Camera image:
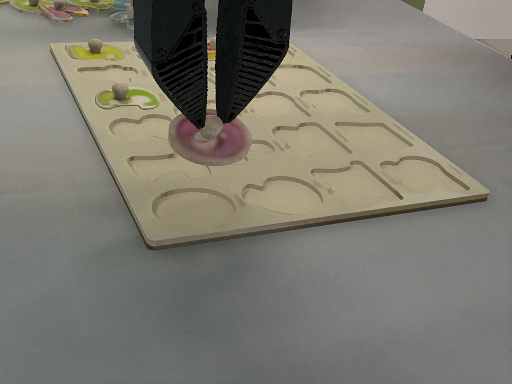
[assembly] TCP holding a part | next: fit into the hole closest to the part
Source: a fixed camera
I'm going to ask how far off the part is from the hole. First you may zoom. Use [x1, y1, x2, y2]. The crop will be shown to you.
[120, 70, 330, 280]
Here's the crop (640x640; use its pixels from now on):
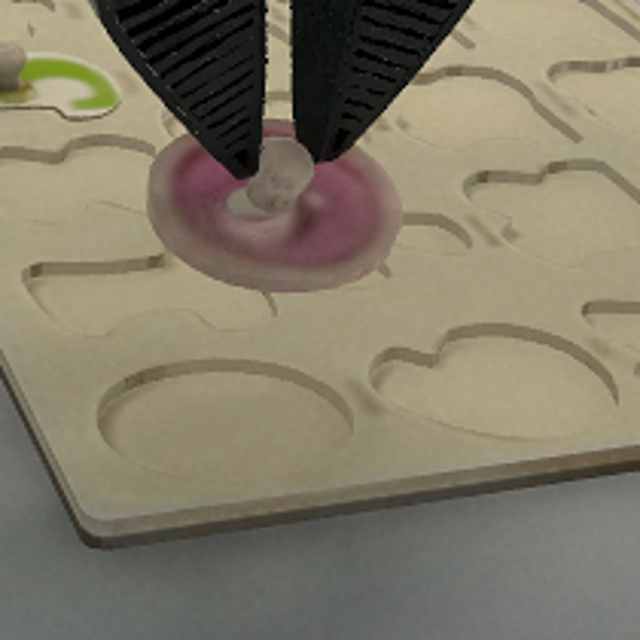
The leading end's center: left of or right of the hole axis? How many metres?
0.005 m right
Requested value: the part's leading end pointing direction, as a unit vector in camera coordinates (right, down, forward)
[-0.26, 0.65, 0.71]
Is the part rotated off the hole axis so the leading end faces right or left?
Left
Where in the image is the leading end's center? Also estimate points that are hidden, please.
[275, 211]
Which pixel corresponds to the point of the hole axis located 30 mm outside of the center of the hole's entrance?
[239, 265]
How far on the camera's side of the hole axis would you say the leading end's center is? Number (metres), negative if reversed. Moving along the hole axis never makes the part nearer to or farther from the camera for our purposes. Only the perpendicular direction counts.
-0.011
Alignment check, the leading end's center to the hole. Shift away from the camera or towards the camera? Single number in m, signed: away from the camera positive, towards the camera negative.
-0.011
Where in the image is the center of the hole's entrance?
[225, 416]
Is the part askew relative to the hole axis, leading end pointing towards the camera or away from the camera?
Away
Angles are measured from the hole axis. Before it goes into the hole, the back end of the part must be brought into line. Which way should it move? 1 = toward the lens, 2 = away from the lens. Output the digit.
2
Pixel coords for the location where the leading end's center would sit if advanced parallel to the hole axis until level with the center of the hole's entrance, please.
[258, 388]
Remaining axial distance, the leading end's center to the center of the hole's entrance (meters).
0.036 m
